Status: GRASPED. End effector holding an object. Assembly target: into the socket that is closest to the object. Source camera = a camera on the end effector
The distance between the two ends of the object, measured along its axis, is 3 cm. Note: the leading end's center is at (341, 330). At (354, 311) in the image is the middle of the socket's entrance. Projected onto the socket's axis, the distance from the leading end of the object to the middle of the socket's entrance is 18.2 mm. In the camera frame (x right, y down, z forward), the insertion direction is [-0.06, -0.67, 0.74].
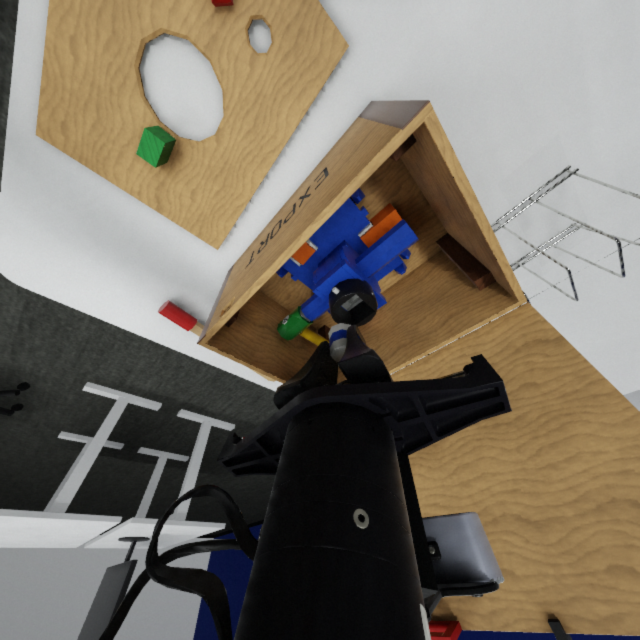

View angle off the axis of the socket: 42°
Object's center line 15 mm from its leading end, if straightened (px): (343, 342)
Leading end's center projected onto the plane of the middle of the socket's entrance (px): (338, 317)
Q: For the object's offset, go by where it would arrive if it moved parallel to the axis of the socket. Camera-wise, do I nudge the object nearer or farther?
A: nearer
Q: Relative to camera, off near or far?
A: Far
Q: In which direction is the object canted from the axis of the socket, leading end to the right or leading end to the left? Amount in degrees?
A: 1° right
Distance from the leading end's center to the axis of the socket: 16 mm
